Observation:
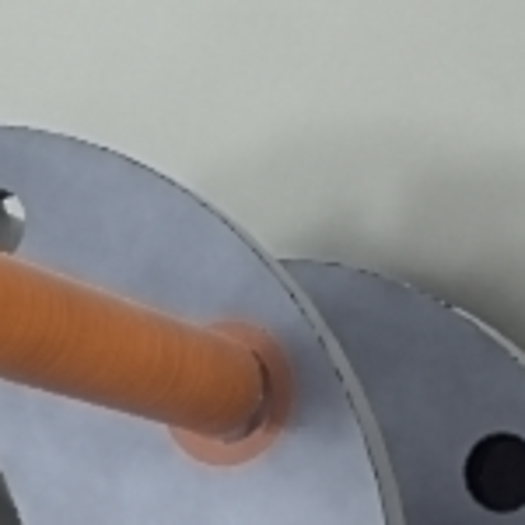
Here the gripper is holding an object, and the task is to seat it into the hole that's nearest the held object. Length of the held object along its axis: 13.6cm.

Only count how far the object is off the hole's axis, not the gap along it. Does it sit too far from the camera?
No.
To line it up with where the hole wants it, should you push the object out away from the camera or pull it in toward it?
Push out
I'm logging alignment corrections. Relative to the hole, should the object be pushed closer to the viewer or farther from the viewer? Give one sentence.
It should be pushed farther from the viewer.
